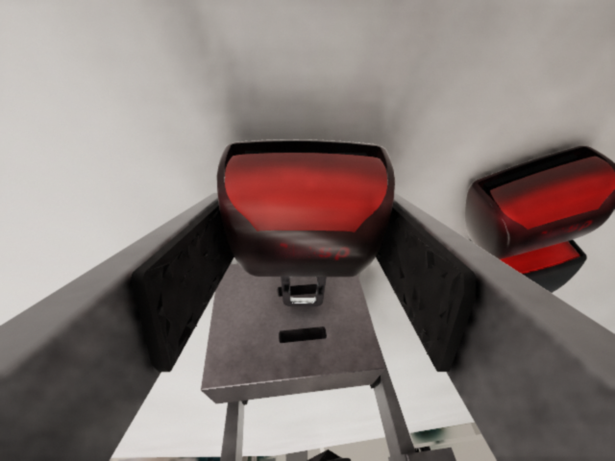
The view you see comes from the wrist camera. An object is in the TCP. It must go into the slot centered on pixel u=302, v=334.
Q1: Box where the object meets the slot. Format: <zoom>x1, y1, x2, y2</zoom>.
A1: <zoom>200, 190, 400, 390</zoom>
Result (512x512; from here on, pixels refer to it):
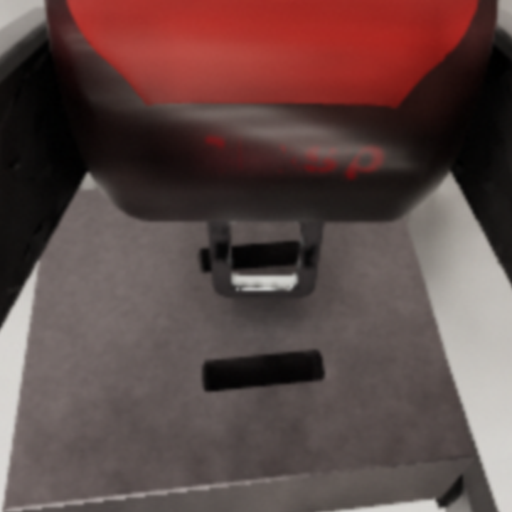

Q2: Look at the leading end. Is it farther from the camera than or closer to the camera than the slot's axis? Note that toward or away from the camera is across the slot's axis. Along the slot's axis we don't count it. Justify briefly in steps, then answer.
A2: Leading end at x=263, y=293, slot at x=263, y=370
Gap along the axis ≈ 3.2 mm
Pushed straight in, it lands at x=263, y=300
Its miss has a component of 69.6 px farther from the camera
Scale that way ≈ 4.8 px/mm
Offset = 69.6 / 4.8 = 14.5 mm
=> Farther

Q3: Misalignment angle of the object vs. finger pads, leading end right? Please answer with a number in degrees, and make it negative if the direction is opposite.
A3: -1

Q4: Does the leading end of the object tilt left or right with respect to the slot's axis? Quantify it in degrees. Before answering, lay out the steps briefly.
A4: Leading end at x=263, y=293
50 mm back along its center line: x=268, y=136
If it were straight, that would be at x=271, y=134
The difference has a component of 3.0 px left
At about 6.65 px/mm, that's 3.0 / 6.65 = 0.5 mm
Its back end leans asin(0.5 / 50) = 1° that way, so its leading end points right
=> 1° right

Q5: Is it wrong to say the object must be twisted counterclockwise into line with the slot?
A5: No

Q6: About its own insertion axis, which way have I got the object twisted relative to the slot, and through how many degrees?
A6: Clockwise, through 6 degrees.

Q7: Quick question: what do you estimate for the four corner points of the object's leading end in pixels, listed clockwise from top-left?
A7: x=219, y=286, x=308, y=286, x=308, y=299, x=219, y=299

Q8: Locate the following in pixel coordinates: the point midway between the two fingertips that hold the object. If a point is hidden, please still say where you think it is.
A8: x=269, y=91

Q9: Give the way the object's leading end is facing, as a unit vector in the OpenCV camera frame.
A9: [-0.03, 0.68, 0.73]

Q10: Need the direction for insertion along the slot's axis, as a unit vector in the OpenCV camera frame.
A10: [-0.03, 0.69, 0.73]

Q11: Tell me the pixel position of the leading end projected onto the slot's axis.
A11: x=263, y=363

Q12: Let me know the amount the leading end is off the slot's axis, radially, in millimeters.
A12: 14.5
